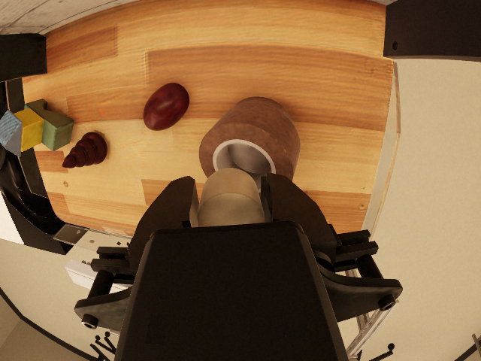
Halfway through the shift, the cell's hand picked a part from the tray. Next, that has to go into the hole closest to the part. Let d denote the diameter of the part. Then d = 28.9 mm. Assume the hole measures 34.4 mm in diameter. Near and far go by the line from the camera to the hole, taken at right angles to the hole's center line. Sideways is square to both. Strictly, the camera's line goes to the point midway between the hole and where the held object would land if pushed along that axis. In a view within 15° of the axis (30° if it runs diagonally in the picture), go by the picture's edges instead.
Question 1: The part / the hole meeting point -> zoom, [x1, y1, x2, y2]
[150, 130, 310, 290]
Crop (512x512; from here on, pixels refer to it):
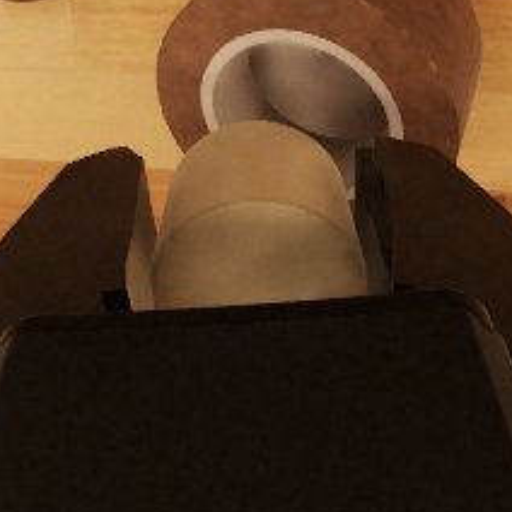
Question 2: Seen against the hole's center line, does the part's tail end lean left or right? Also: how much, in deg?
12 degrees right
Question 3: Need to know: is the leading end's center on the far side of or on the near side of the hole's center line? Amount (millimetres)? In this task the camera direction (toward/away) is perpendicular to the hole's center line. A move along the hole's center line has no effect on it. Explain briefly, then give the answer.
Leading end at x=256, y=202, hole at x=298, y=122
Gap along the axis ≈ 21.3 mm
Pushed straight in, it lands at x=299, y=125
Its miss has a component of 1.9 px to the far side
Scale that way ≈ 4.02 px/mm
Offset = 1.9 / 4.02 = 0.5 mm
Answer: 0.5 mm to the far side
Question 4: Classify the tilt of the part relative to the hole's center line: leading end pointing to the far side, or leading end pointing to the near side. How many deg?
27 degrees to the far side
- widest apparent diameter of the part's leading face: 176 px
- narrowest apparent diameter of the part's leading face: 158 px
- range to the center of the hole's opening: 14.0 cm
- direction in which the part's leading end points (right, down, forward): [-0.05, -0.38, 0.93]
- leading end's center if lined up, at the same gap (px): x=255, y=199
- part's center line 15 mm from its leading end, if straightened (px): x=220, y=267
